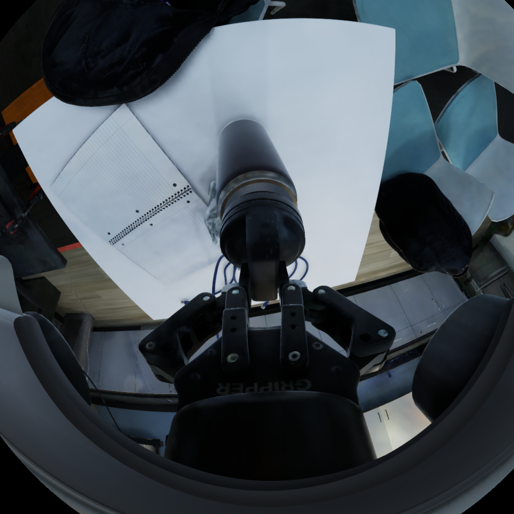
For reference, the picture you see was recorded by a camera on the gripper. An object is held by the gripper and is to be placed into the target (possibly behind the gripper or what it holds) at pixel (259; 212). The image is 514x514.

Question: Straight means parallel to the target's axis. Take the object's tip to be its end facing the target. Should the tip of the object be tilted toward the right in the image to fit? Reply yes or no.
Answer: no

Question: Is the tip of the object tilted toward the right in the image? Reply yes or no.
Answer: yes

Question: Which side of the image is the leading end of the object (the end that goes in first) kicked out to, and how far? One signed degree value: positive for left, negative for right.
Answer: -7°

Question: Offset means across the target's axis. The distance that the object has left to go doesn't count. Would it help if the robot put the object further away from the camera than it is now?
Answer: No

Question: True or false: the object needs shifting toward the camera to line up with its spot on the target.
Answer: True

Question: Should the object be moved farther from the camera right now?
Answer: No

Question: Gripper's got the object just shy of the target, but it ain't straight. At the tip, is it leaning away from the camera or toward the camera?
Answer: Away

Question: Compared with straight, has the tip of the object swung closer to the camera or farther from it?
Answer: farther

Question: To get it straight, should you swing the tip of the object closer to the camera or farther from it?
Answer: closer
